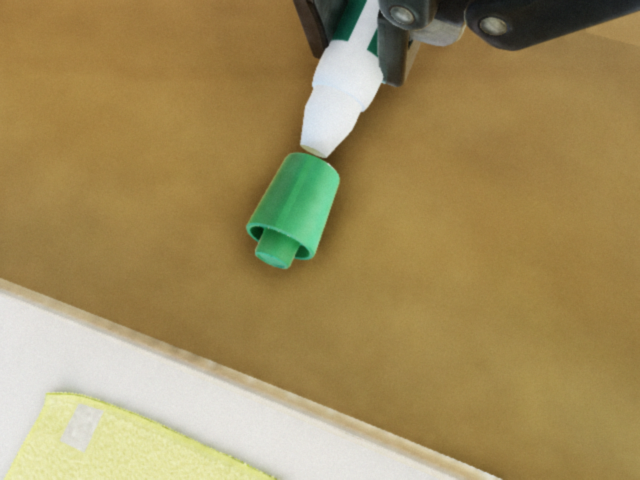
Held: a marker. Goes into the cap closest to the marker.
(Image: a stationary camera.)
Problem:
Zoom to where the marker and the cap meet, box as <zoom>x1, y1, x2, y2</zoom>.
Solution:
<zoom>220, 0, 440, 220</zoom>
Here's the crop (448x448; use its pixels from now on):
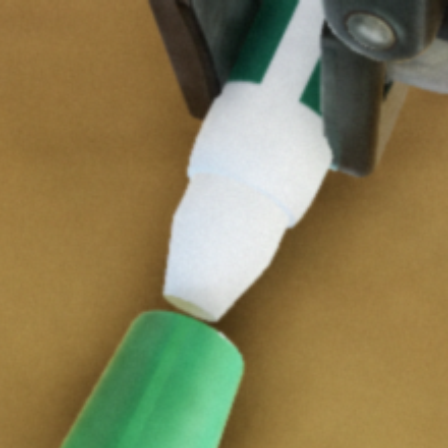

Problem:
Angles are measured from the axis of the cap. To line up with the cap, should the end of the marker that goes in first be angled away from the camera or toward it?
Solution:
toward

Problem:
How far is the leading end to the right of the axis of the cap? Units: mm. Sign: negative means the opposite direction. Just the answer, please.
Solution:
-2

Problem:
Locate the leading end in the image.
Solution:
x=190, y=308

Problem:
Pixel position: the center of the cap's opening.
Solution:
x=188, y=345

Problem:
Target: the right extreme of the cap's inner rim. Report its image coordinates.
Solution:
x=238, y=369

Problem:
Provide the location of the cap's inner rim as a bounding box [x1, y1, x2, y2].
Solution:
[138, 313, 239, 376]

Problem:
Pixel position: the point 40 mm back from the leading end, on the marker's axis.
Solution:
x=313, y=44

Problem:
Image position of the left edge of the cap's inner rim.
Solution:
x=138, y=322

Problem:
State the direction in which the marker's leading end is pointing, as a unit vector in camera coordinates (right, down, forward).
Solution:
[-0.42, 0.91, -0.02]

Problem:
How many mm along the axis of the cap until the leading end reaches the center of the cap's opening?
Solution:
5 mm

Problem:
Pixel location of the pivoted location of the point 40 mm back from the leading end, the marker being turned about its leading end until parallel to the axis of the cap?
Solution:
x=291, y=88

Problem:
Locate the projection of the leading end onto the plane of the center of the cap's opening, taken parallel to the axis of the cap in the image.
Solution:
x=176, y=338
